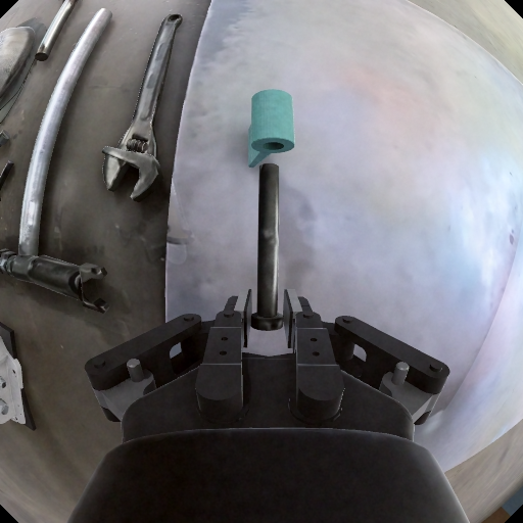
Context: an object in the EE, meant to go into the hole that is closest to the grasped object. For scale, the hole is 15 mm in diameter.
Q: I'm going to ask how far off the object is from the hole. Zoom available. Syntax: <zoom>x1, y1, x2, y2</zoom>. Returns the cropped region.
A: <zoom>190, 110, 330, 250</zoom>
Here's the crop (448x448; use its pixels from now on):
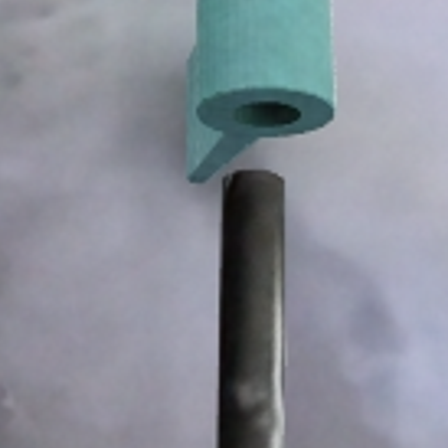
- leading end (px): [253, 179]
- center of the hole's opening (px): [266, 114]
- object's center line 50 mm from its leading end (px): [251, 417]
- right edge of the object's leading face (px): [285, 179]
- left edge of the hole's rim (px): [230, 115]
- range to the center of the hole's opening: 17.4 cm
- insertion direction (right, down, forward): [-0.01, -1.00, -0.09]
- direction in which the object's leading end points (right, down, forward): [0.01, -1.00, -0.03]
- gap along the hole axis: 15.5 mm
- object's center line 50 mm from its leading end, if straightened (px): [255, 418]
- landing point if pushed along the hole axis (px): [252, 111]
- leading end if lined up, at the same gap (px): [267, 181]

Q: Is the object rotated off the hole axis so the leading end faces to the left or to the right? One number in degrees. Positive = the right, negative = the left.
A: 0.9

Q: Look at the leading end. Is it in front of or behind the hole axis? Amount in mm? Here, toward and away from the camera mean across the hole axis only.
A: in front, 2.0 mm

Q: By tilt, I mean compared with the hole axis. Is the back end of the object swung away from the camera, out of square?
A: No

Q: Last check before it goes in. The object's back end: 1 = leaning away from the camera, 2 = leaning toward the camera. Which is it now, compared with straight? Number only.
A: 2
